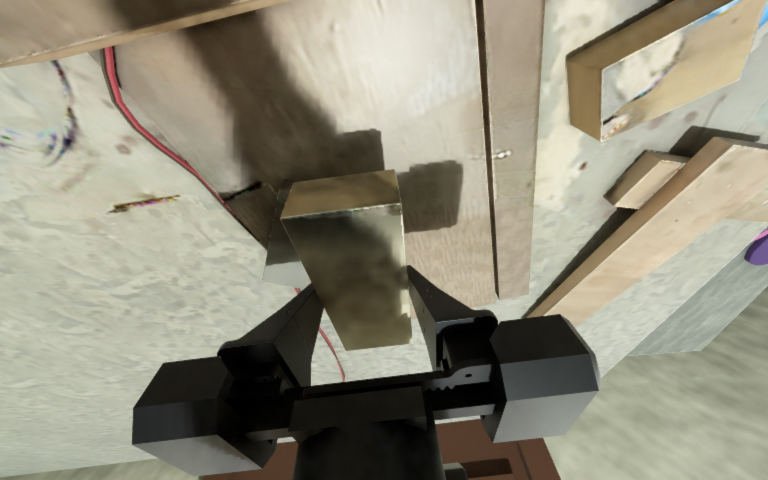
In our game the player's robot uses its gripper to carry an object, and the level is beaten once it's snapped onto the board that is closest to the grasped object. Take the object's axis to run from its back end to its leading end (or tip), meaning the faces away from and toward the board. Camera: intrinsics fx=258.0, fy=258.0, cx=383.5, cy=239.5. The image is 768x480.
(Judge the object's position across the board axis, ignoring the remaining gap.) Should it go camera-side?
No.

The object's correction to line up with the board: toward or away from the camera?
Away

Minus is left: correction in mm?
9.8 mm

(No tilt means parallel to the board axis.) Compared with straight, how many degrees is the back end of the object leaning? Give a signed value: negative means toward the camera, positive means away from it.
+1.7°
